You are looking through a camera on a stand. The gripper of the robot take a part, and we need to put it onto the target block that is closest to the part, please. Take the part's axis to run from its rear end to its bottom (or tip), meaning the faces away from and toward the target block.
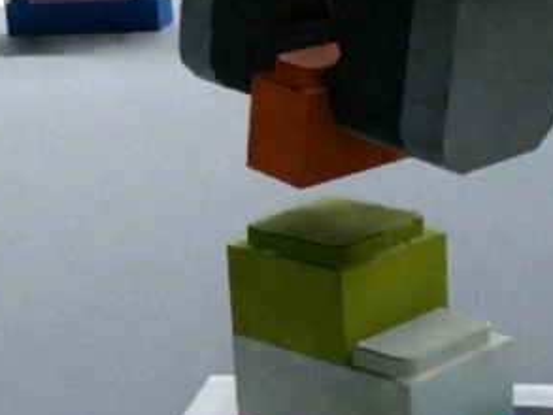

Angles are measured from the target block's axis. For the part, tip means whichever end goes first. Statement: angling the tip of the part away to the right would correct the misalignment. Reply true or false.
true

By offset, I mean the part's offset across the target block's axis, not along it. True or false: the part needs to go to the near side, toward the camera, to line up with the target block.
True

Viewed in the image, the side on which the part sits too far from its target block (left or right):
Right

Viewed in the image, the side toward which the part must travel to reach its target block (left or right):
Left

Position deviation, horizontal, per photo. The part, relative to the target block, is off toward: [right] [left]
Right

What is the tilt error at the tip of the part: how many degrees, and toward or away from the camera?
5.6° away from the camera

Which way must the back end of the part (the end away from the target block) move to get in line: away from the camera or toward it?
Away from the camera

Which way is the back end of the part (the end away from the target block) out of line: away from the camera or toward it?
Toward it
